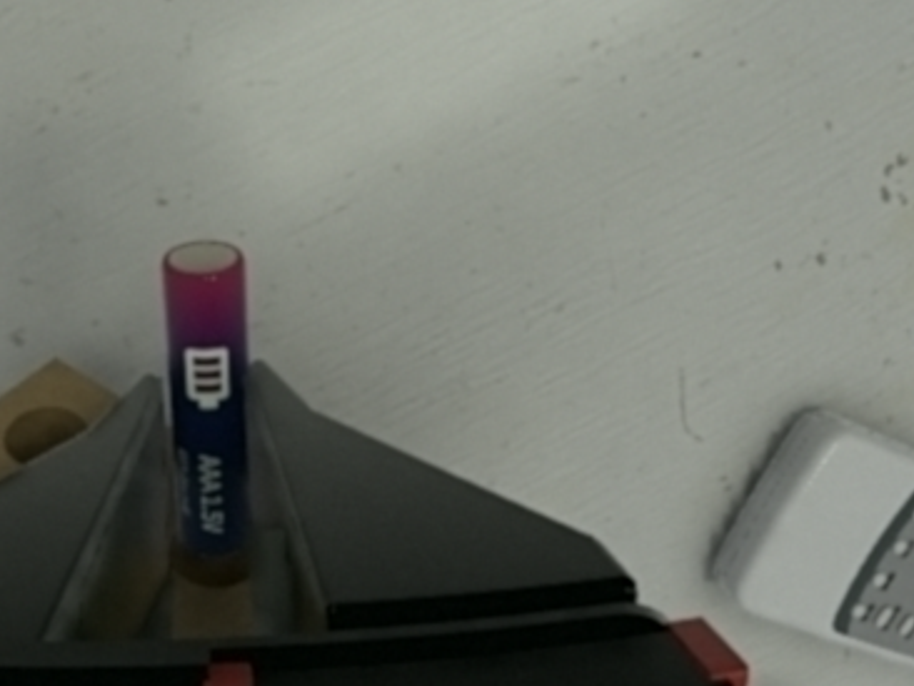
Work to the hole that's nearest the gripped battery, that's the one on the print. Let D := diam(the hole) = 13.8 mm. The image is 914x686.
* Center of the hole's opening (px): x=217, y=549
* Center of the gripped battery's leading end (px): x=216, y=541
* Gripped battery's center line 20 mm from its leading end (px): x=211, y=425
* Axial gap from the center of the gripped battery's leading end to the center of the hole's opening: 4.1 mm
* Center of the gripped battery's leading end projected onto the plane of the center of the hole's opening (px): x=216, y=559
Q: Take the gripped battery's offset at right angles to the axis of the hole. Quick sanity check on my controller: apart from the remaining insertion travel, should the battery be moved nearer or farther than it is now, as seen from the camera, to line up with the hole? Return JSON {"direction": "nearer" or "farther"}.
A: {"direction": "farther"}
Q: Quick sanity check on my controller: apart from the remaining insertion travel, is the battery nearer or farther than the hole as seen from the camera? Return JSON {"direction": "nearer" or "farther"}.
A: {"direction": "nearer"}
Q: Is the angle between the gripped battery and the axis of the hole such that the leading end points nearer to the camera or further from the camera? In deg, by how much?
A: Nearer, 10°
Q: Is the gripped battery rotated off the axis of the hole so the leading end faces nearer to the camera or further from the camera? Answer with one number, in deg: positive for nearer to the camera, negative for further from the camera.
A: +10
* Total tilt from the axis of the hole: 10°
